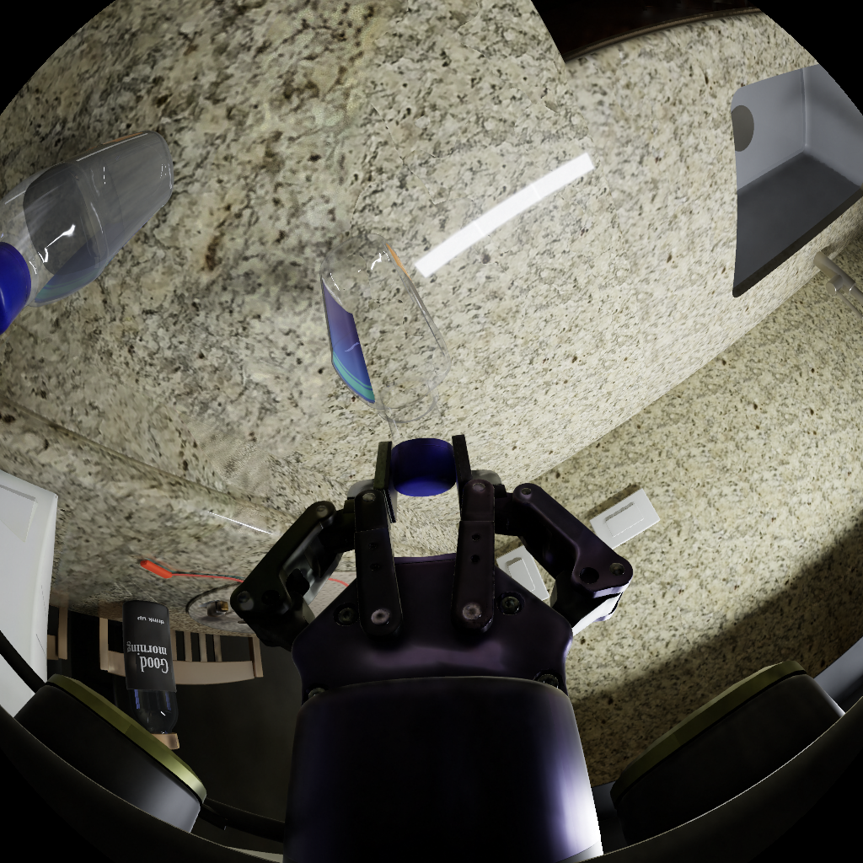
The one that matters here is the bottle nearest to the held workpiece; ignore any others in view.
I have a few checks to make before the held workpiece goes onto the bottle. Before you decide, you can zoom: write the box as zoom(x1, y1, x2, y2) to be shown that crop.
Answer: zoom(300, 330, 480, 510)
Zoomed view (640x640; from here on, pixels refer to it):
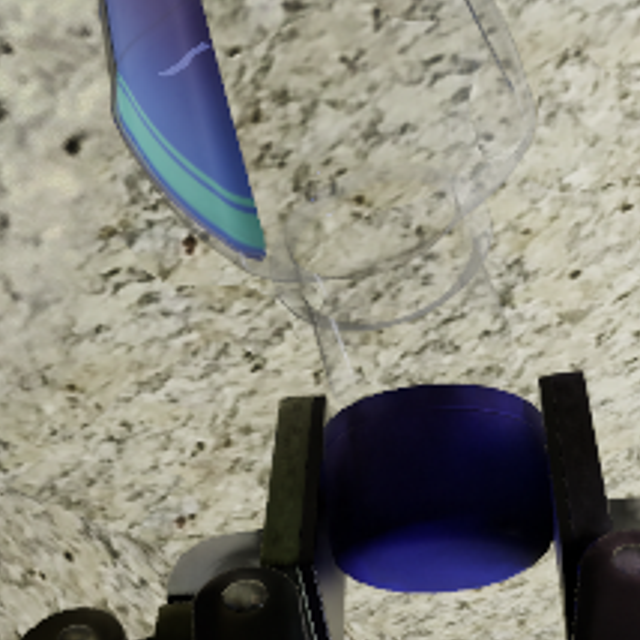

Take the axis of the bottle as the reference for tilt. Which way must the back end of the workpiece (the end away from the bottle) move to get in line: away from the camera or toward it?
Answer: Toward it

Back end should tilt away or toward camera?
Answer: toward

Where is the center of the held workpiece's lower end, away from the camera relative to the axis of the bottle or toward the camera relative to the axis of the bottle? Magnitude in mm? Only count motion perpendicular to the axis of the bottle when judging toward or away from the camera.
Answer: away, 8.7 mm

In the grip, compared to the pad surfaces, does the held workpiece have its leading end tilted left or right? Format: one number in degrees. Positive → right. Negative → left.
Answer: 0
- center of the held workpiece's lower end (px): (432, 431)
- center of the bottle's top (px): (386, 263)
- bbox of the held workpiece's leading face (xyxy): [321, 381, 544, 475]
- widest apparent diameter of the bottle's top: 210 px
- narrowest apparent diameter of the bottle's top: 136 px
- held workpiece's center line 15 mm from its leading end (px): (440, 535)
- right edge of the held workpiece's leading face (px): (543, 417)
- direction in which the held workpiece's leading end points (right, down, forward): [-0.08, -0.88, 0.46]
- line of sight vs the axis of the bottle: 50 degrees
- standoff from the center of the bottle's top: 23.6 mm
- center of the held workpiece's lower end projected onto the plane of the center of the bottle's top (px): (388, 304)
